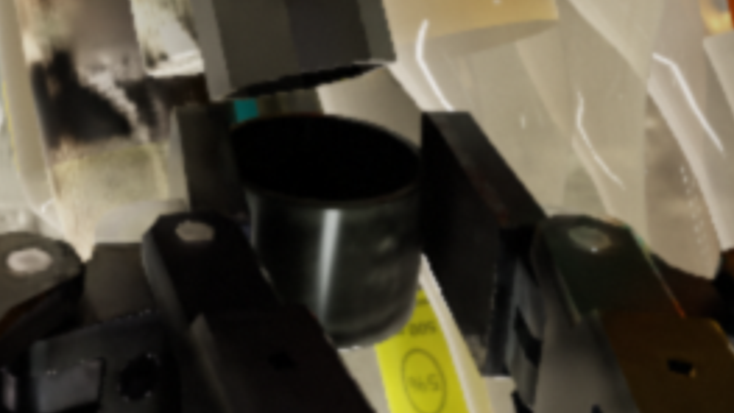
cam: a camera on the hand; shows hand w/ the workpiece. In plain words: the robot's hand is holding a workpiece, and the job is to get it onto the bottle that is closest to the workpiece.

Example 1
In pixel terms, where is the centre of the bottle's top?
[302, 81]
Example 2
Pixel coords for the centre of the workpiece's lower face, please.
[318, 153]
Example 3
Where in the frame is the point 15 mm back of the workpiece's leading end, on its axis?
[313, 242]
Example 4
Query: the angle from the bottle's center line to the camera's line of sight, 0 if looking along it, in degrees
85
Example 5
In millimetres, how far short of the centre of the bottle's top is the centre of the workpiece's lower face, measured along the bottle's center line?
11 mm
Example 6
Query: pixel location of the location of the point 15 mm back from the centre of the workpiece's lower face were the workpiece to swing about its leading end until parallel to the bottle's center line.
[341, 254]
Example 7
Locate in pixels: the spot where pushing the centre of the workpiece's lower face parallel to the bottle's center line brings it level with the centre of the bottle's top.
[302, 83]
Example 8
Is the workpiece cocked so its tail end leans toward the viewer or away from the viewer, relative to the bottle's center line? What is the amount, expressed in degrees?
28° away
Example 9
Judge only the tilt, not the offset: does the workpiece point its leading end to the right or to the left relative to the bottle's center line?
Right
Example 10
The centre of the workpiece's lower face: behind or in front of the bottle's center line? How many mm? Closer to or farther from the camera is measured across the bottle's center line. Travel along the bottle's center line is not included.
Can't tell exactly from this view: somewhere between 0 mm and 18 mm behind. A closer look or another angle would help.
